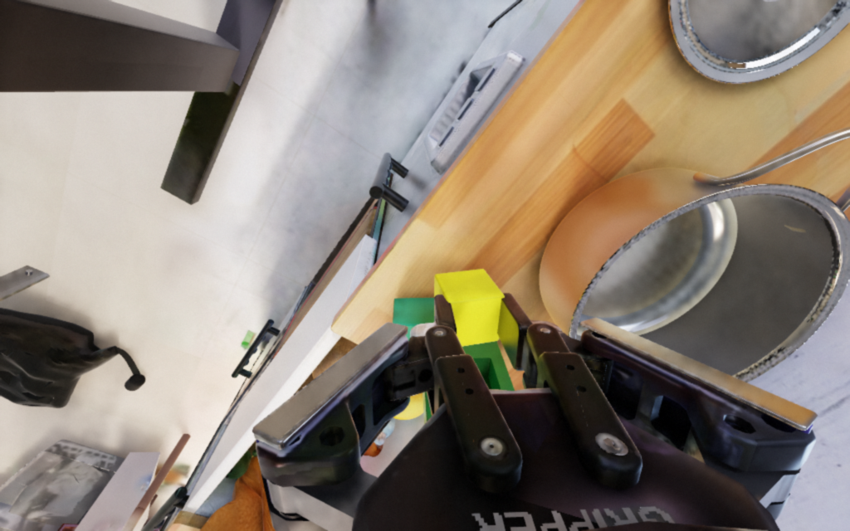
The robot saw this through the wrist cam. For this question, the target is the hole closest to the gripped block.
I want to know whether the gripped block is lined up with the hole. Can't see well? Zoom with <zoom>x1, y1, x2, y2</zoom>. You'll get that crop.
<zoom>370, 270, 560, 460</zoom>
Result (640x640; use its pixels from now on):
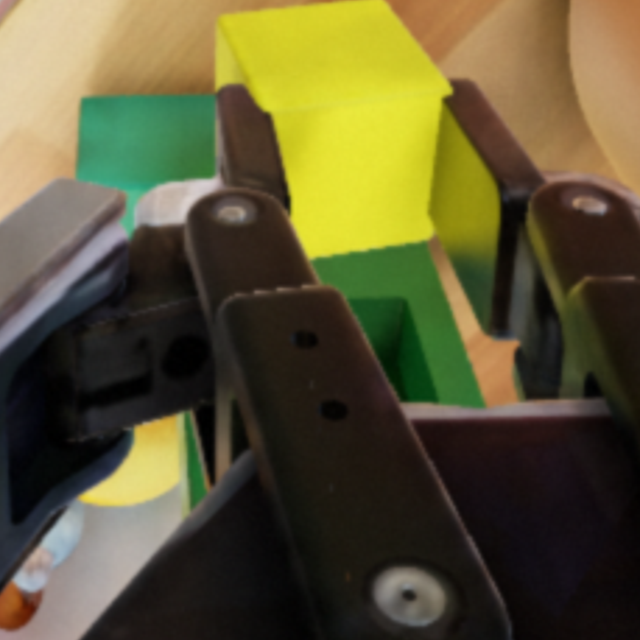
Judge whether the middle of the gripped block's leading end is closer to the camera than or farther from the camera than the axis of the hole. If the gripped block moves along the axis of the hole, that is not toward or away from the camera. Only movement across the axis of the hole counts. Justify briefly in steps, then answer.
Leading end at (318, 196), hole at (345, 357)
Gap along the axis ≈ 42.3 mm
Pushed straight in, it lands at (301, 376)
Its miss has a component of 26.0 px closer to the camera
Scale that way ≈ 4.08 px/mm
Offset = 26.0 / 4.08 = 6.4 mm
Answer: Closer
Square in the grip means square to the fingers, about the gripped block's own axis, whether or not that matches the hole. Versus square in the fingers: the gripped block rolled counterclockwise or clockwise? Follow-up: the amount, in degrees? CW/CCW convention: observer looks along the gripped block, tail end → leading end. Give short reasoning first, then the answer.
Across its leading end, its midline runs from (234, 209) to (400, 184)
Square in the fingers, that would run from (231, 198) to (405, 195)
So it's rolled about 11° counterclockwise
Answer: Counterclockwise, 11°
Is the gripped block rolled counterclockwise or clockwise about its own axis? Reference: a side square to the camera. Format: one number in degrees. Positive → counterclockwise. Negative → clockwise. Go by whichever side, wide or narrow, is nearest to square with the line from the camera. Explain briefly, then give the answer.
Across its leading end, its midline runs from (234, 209) to (400, 184)
Square to the camera, that would run from (232, 188) to (407, 205)
So it's rolled about 21° counterclockwise
Answer: +21
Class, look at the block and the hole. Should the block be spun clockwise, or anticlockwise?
clockwise
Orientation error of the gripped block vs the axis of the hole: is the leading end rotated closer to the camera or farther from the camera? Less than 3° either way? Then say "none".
none
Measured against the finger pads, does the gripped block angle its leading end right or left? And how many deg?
0°
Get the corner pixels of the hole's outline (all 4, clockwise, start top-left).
(256, 300), (406, 297), (445, 421), (274, 426)
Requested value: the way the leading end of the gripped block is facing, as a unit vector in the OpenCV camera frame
[0.00, 0.88, 0.47]
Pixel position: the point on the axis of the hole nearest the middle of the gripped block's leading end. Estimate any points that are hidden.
(366, 179)
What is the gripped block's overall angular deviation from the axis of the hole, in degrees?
1°
